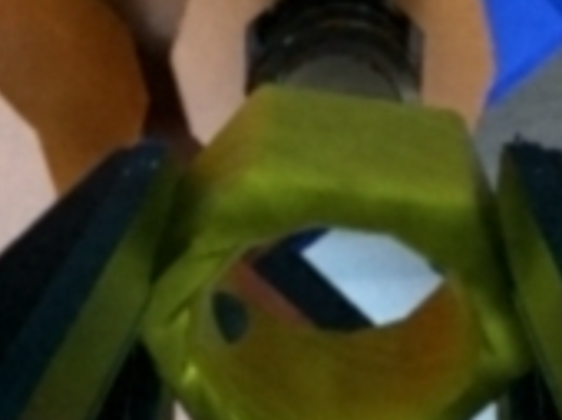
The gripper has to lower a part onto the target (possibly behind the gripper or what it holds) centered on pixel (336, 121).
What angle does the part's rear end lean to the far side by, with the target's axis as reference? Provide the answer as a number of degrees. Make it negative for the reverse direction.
+6

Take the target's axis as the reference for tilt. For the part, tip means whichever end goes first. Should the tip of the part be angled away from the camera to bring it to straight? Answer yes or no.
yes

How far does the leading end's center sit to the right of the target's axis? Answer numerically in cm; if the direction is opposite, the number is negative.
-0.02

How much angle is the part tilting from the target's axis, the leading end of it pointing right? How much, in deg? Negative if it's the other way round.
+2
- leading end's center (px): (336, 235)
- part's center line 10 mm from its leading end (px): (334, 300)
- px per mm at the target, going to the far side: 7.9
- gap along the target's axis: 2.81 cm
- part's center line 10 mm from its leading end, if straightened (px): (337, 291)
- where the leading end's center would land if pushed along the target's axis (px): (334, 122)
